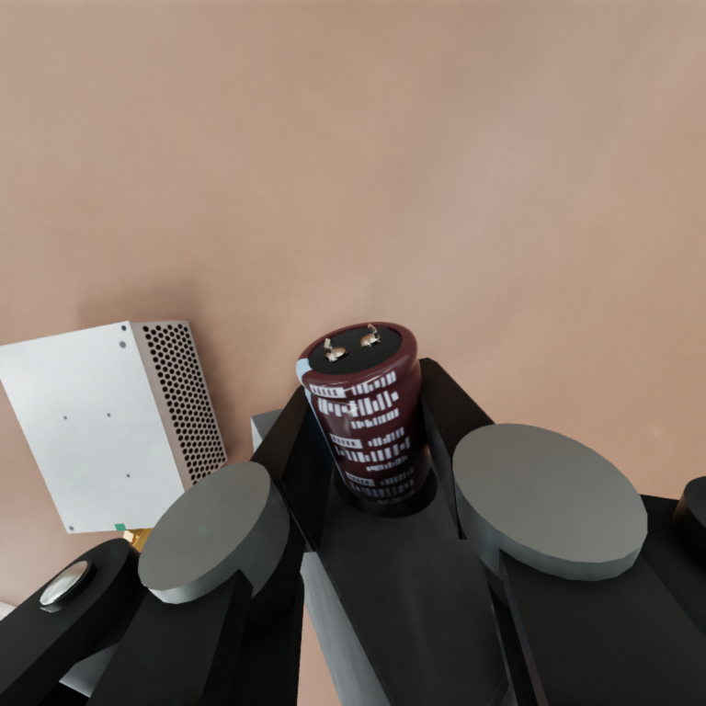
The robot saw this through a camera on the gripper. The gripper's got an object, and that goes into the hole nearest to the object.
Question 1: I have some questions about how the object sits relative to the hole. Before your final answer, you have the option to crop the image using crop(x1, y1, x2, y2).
crop(240, 230, 550, 540)
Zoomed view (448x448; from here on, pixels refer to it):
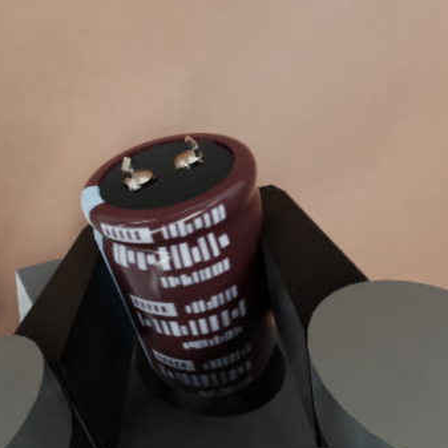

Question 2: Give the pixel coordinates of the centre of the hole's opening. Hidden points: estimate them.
(207, 351)

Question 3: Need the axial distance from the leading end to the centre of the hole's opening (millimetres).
5.8 mm

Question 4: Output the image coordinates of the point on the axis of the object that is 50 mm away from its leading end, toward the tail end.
(159, 148)

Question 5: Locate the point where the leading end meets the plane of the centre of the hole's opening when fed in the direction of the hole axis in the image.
(207, 351)

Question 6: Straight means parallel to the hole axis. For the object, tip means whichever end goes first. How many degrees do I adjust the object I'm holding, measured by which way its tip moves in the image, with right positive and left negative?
-10°

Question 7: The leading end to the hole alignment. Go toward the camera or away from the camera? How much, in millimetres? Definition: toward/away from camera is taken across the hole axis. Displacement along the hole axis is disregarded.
Toward, 0.2 mm

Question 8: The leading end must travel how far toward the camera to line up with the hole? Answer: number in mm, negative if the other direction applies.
+0.2

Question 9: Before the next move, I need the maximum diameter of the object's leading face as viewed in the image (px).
130 px

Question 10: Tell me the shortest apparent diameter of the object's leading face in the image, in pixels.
118 px

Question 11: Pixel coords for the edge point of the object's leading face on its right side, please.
(275, 328)

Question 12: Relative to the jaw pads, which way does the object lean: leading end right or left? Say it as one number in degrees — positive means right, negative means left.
0

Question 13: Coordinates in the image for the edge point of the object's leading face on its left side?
(147, 332)

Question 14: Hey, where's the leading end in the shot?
(208, 330)

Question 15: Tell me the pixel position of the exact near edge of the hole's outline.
(206, 416)

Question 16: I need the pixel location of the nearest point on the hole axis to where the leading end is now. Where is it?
(208, 330)

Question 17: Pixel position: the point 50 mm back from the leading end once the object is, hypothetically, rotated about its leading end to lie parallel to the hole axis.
(211, 124)

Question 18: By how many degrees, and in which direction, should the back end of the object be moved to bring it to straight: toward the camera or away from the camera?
20°, away from the camera

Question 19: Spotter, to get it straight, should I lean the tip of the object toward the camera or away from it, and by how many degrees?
Toward the camera, 20°

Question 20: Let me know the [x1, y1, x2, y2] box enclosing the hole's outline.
[134, 309, 285, 416]

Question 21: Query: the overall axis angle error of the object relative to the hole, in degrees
23 degrees
